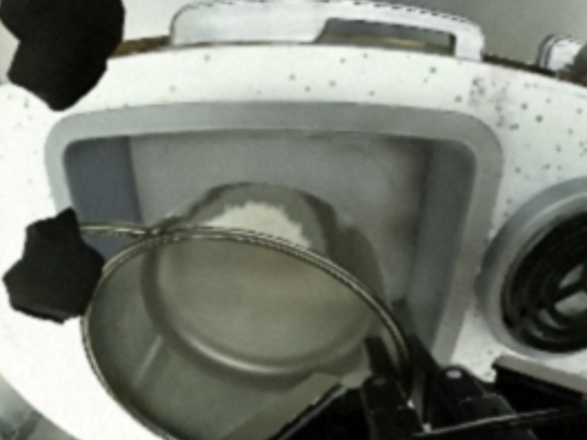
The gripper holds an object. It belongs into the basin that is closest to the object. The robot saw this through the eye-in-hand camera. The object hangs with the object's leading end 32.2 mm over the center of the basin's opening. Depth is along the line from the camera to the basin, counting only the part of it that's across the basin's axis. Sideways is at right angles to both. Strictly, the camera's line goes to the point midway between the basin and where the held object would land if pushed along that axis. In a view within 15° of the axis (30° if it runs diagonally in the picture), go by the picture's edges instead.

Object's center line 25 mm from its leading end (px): (253, 322)
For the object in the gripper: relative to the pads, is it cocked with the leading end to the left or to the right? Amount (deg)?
7° right
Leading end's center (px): (264, 289)
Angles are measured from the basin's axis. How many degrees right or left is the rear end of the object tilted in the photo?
2° left.
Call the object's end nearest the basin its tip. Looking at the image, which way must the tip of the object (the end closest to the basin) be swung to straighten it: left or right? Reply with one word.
left
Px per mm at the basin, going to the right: 1.8
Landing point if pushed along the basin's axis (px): (273, 254)
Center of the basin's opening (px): (256, 267)
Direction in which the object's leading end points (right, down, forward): [0.03, -0.60, 0.80]
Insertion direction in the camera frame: [0.00, -0.61, 0.79]
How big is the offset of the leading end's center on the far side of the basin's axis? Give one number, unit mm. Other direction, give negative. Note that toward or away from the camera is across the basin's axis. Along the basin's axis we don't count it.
-11.9
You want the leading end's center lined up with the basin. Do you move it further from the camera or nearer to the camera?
Further
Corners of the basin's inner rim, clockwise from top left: (56, 142), (482, 144), (427, 371), (120, 353)
